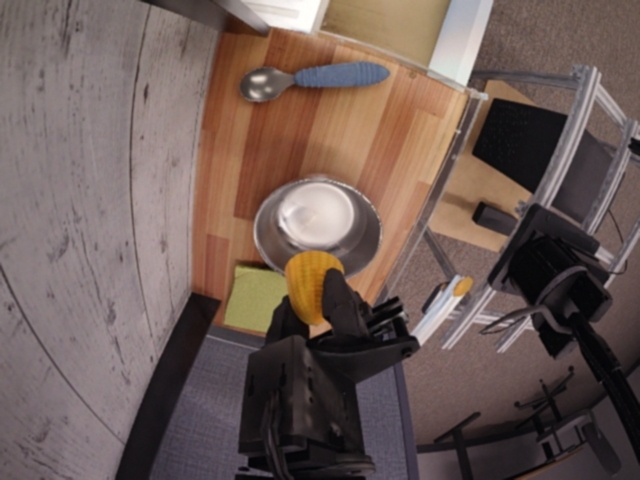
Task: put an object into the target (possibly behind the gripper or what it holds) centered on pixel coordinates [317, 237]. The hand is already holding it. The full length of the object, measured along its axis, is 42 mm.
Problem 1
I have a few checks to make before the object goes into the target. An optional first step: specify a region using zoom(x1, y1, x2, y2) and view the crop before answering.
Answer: zoom(130, 80, 430, 380)
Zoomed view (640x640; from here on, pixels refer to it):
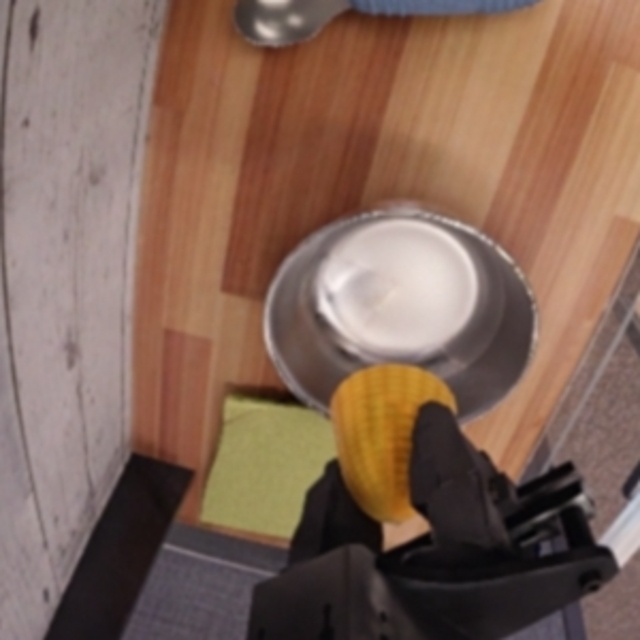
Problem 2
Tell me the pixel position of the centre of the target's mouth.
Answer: (400, 336)
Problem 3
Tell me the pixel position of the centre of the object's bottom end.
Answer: (393, 414)
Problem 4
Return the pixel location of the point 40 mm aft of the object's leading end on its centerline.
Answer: (393, 511)
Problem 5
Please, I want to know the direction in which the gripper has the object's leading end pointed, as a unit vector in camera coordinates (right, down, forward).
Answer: [-0.02, -0.57, 0.82]
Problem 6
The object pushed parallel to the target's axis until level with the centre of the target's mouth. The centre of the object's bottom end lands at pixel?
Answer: (396, 311)
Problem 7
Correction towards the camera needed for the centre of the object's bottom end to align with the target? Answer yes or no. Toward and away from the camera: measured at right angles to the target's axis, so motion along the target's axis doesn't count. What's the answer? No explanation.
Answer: No
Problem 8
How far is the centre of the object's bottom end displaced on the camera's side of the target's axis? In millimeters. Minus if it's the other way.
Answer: +12.5
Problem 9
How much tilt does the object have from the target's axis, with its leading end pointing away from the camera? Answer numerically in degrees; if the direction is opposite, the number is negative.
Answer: -3
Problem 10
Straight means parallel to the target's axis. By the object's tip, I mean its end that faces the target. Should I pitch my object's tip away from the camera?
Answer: Yes.
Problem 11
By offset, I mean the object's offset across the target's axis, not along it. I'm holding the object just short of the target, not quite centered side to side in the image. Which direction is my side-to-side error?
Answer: Leftward.
